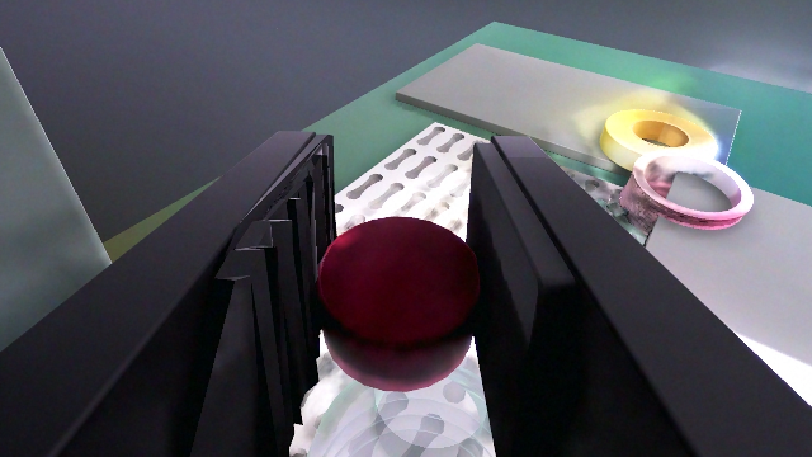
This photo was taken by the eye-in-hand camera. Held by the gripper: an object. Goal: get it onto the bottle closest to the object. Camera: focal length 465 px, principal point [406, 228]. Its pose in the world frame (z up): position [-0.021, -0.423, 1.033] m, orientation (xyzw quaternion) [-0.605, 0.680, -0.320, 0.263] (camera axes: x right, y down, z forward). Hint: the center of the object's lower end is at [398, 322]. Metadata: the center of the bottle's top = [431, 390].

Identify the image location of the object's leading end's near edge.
[390, 394]
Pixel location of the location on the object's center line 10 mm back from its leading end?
[399, 287]
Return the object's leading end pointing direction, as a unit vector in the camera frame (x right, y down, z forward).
[-0.02, 0.69, 0.72]
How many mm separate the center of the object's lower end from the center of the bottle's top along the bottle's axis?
18.3 mm
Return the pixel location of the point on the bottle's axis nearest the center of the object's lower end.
[438, 333]
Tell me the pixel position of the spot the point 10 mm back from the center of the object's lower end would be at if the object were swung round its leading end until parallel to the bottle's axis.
[399, 283]
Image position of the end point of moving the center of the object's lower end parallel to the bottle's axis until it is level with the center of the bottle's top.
[396, 380]
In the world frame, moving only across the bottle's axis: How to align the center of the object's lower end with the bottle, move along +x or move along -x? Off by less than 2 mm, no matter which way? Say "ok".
-x
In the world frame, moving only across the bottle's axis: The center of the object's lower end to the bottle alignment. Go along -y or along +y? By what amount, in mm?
6.4 mm -y
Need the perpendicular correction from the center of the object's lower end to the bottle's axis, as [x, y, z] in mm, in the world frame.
[-2.8, -6.4, 0.0]
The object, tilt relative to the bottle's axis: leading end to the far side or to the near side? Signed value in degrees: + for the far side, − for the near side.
5
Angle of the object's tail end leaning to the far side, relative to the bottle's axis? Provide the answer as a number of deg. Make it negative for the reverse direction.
-5
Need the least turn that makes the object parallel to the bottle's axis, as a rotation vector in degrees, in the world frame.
[1, 5, 0]
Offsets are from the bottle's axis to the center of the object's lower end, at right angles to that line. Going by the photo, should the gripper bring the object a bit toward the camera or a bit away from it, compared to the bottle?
A bit toward the camera, 1.4 mm.
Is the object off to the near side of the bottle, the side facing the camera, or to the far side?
far
